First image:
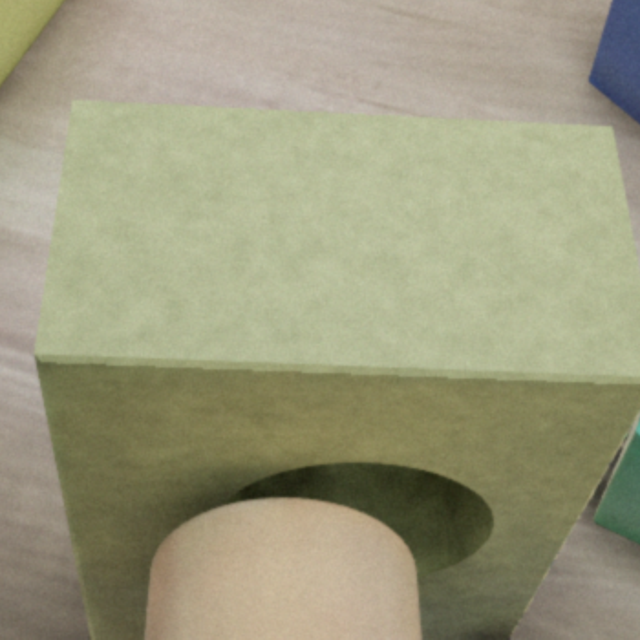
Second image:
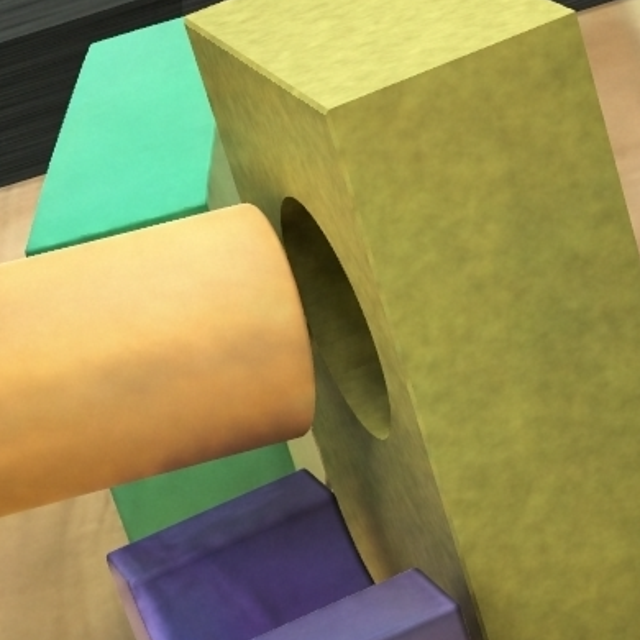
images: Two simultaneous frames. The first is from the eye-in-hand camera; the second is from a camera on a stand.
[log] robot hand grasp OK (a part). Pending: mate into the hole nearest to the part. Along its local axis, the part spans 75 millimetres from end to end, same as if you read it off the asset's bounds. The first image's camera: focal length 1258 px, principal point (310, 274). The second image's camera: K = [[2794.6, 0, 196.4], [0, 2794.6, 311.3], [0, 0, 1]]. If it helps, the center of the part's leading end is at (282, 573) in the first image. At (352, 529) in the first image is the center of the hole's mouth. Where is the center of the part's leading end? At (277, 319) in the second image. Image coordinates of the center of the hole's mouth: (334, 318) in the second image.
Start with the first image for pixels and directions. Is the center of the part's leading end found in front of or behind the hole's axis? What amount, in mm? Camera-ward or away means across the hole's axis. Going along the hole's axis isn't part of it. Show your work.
The first image: leading end at (282, 573), hole at (352, 529)
The second image: leading end at (277, 319), hole at (334, 318)
Let g be the gap along the axis, d the offset away from the first image's camera, and s the offset to the right in the first image
s ≈ -10.3 mm
In the first image it looks 6.1 mm out along the axis: 0.91 g + 0.41 d + 0.01 s = 6.1
In the second image it looks -3.5 mm across the axis (down is positive): 0.95 d + 0.31 s = -3.5
Solving: g = 7.0 mm, d = -0.3 mm
Answer: 0.3 mm in front
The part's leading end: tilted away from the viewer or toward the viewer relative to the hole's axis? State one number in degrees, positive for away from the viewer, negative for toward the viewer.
9
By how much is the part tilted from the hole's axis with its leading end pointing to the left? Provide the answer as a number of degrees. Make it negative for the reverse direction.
0
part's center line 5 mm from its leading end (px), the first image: (282, 604)
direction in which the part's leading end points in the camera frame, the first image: [0.00, -0.71, 0.70]
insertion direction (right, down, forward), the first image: [0.00, -0.81, 0.58]
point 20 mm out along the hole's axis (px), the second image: (223, 364)
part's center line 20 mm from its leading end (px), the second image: (163, 347)
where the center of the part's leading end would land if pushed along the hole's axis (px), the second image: (314, 303)
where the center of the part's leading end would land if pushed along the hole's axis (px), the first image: (283, 528)
